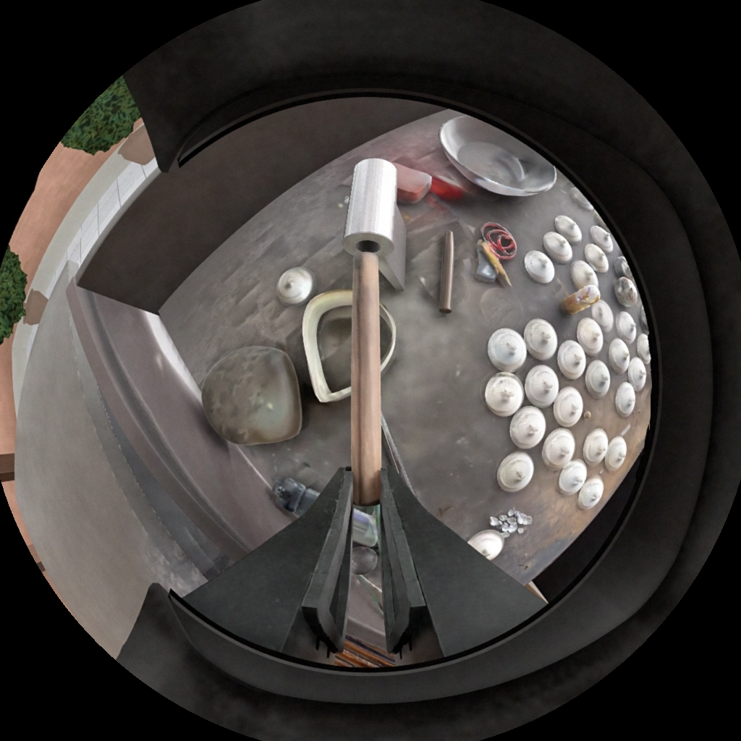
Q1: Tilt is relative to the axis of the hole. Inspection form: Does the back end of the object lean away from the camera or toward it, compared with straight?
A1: The back end leans 8° toward the camera.
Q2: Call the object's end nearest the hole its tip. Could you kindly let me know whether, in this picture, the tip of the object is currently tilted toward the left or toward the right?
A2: The tip is tilted toward the left.
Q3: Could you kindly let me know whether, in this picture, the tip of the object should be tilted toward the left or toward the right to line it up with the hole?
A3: The tip should be tilted toward the right.
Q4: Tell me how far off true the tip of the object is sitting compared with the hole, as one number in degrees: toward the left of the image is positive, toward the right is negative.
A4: 4°
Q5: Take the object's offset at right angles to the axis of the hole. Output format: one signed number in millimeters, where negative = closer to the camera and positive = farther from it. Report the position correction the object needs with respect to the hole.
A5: 5.7
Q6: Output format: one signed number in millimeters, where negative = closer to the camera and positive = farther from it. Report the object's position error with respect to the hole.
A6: -5.7
